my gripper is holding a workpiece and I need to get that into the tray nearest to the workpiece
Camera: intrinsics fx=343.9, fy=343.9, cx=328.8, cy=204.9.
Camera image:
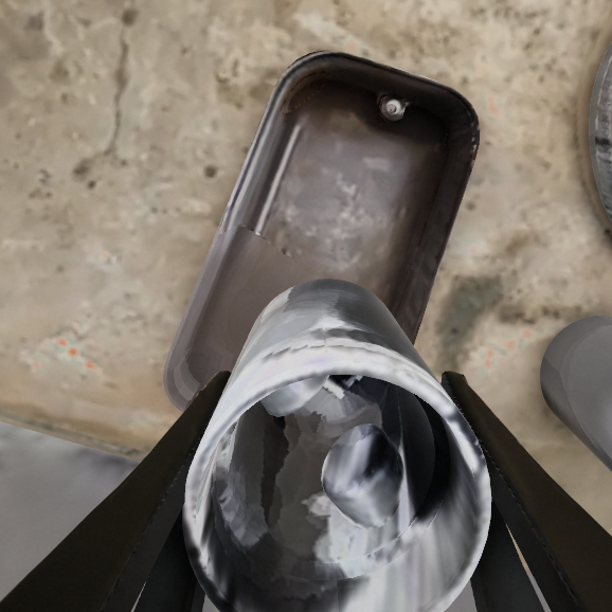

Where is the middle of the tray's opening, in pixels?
[320, 258]
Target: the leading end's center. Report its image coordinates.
[323, 355]
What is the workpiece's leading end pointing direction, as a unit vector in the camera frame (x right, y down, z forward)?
[0.02, -0.06, 1.00]
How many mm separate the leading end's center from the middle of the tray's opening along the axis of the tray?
Unclear when looking along the axis: roughly 15 to 30 mm. A side view would settle it.
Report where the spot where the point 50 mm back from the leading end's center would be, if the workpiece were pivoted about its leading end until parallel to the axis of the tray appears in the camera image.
[314, 469]
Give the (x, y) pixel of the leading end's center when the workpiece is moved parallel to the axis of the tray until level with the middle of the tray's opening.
[325, 330]
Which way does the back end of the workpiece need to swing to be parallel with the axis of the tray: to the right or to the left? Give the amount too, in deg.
0 deg
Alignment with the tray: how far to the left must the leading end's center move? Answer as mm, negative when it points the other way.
5.8
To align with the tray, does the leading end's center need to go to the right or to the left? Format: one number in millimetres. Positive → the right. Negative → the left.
-5.8
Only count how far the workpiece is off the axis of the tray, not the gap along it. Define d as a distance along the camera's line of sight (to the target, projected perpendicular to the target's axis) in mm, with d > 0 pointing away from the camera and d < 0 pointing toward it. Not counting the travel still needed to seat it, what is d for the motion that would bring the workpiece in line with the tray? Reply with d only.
-30.3
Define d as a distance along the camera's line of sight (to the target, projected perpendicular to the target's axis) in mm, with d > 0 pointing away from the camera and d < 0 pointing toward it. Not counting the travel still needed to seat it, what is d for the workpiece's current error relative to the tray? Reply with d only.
30.3
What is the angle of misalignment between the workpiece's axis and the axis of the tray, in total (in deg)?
0 deg
